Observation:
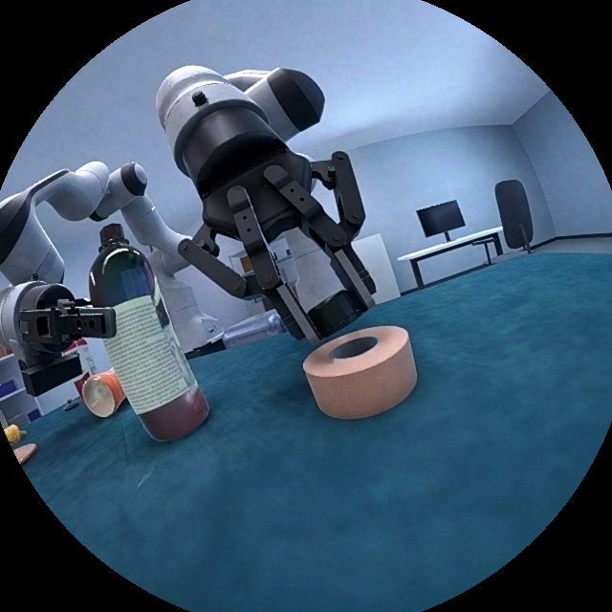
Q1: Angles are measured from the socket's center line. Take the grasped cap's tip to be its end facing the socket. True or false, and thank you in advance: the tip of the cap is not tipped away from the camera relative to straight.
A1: True
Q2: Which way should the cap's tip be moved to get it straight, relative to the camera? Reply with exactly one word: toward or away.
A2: away
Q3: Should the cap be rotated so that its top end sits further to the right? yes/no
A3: yes
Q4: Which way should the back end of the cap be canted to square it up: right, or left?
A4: It should be canted right.
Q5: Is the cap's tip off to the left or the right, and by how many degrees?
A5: The right, 13°
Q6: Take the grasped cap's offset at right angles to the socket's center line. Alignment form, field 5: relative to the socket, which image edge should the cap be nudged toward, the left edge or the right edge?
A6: Right edge
